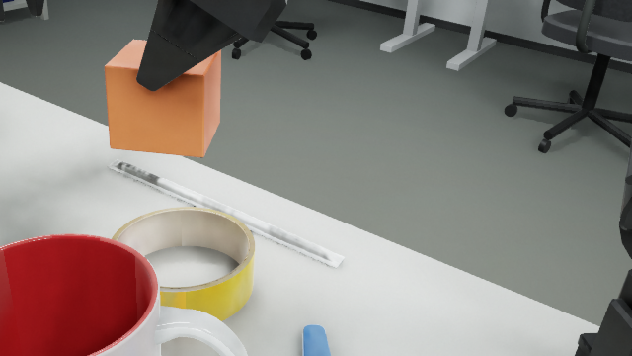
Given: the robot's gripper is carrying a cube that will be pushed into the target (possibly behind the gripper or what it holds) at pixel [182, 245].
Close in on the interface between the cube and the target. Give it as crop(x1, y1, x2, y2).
crop(0, 70, 280, 350)
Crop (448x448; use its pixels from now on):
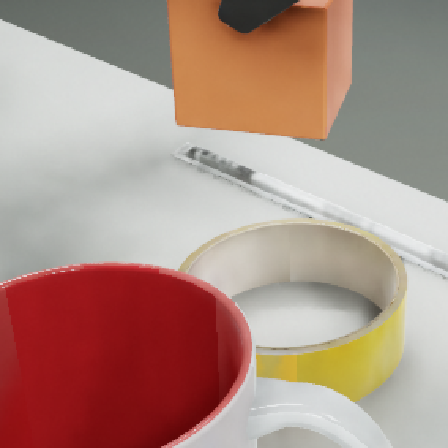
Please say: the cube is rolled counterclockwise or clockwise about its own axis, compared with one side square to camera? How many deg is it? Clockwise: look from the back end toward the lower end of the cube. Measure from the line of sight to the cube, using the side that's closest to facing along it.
Clockwise, 15°
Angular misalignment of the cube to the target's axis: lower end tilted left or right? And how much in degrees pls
0°
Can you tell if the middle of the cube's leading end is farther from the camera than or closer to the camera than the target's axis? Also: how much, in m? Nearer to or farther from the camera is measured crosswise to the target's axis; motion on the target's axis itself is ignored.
Farther, 0.0188 m
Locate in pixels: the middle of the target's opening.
[291, 280]
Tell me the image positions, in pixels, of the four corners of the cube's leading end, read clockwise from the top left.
[217, 70], [351, 84], [325, 141], [174, 126]
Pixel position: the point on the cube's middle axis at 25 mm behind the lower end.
[266, 39]
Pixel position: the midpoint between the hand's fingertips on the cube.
[252, 0]
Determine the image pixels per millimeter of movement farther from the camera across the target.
1.5
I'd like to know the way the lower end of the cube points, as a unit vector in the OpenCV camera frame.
[-0.09, 0.88, 0.47]
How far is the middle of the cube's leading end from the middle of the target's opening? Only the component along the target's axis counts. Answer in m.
0.0654 m
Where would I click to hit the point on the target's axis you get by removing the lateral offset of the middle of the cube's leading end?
[290, 127]
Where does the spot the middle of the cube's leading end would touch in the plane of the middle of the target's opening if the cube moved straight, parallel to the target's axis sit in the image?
[271, 253]
